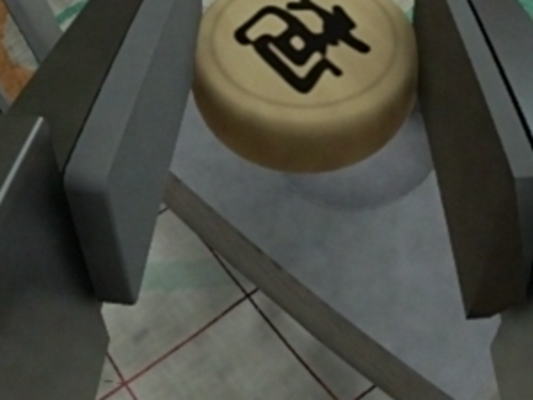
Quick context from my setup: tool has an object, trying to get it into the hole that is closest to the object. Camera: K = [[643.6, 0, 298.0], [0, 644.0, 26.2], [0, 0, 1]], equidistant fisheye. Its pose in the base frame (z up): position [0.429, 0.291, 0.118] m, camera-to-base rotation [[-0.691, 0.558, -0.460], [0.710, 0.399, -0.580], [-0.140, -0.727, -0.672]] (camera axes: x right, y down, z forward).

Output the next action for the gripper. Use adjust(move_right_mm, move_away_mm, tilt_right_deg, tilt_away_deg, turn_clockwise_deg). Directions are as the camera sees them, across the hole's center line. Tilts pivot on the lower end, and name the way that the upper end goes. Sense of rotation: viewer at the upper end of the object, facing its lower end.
adjust(6.8, 11.6, -8, 2, 0)
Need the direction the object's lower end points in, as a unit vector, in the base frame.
[0.09, -0.11, -0.99]
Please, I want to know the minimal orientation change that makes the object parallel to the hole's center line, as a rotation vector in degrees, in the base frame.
[7, 5, 0]
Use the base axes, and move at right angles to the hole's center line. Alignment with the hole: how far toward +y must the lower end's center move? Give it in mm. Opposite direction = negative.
-4.3
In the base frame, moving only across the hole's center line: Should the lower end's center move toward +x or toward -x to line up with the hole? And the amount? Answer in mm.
-x, 12.8 mm
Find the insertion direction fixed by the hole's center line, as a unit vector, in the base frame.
[0.00, 0.00, -1.00]
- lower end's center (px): (304, 94)
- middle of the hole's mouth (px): (356, 135)
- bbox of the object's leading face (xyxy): [201, 23, 406, 180]
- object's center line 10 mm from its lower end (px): (305, 40)
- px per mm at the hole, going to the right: 5.8
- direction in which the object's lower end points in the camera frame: [-0.01, 0.72, 0.69]
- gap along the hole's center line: 25.8 mm
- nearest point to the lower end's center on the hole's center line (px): (343, 26)
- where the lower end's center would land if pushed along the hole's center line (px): (325, 197)
